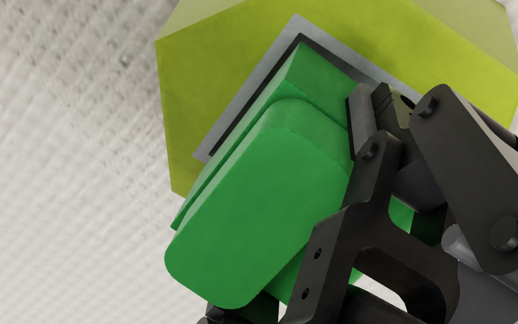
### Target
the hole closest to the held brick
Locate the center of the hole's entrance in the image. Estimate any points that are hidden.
[325, 144]
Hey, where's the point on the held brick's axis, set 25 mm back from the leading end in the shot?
[311, 199]
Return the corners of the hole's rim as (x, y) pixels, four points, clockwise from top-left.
[299, 31], [457, 133], [344, 231], [207, 154]
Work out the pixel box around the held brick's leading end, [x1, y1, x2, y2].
[200, 40, 450, 265]
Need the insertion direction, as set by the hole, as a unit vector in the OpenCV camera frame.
[0.16, -0.64, 0.75]
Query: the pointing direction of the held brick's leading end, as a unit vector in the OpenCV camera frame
[0.17, -0.45, 0.88]
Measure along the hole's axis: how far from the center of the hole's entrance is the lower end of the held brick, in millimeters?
10.4 mm
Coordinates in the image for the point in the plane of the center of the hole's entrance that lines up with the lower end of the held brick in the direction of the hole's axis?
[322, 144]
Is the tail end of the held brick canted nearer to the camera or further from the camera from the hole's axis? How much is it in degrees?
13° nearer
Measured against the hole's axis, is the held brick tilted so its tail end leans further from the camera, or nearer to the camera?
nearer
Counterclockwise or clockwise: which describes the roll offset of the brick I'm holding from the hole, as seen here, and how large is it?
Clockwise, 2°.
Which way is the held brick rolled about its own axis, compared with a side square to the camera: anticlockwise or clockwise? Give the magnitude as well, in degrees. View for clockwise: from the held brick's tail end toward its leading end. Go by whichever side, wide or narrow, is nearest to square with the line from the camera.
27° clockwise
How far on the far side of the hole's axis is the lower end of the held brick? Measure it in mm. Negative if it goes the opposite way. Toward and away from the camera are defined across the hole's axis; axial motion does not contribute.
0.3
